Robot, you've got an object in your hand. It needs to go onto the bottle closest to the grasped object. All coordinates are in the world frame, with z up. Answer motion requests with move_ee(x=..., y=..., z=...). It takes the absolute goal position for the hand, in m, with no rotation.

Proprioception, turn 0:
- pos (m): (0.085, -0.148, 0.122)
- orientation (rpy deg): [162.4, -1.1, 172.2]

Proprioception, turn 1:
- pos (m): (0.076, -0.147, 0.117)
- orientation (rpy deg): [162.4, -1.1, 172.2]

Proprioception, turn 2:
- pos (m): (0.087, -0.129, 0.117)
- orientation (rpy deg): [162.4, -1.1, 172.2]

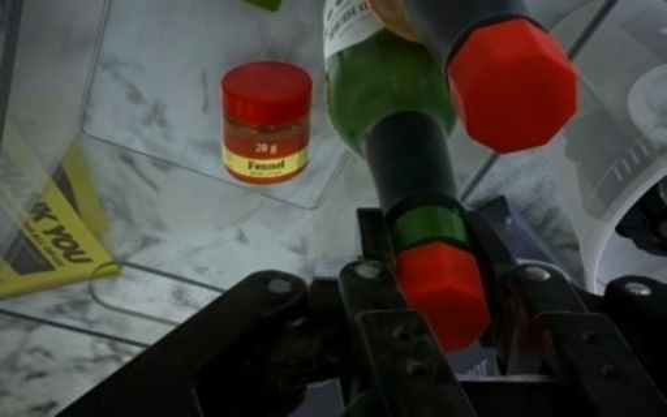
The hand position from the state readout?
(0.087, -0.129, 0.117)
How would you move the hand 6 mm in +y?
move_ee(x=0.087, y=-0.123, z=0.117)
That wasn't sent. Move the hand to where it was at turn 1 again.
move_ee(x=0.076, y=-0.147, z=0.117)
